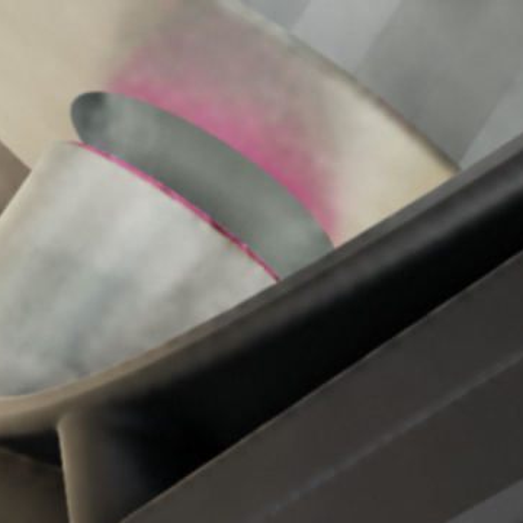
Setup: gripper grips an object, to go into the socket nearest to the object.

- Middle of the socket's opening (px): [200, 194]
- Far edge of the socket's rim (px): [176, 229]
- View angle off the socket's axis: 72°
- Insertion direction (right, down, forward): [0.56, -0.83, 0.05]
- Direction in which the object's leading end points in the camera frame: [0.58, -0.81, -0.06]
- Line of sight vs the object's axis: 81°
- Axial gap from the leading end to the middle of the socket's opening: 4.6 mm
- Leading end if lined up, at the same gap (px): [182, 221]
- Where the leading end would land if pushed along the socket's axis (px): [195, 200]
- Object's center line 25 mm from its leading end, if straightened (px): [80, 371]
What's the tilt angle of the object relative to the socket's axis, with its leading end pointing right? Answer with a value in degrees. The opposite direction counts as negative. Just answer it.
1
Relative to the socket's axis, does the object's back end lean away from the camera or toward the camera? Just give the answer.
Away
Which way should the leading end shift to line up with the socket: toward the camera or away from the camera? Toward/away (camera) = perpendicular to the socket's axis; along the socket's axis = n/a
Toward
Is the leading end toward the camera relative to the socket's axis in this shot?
No
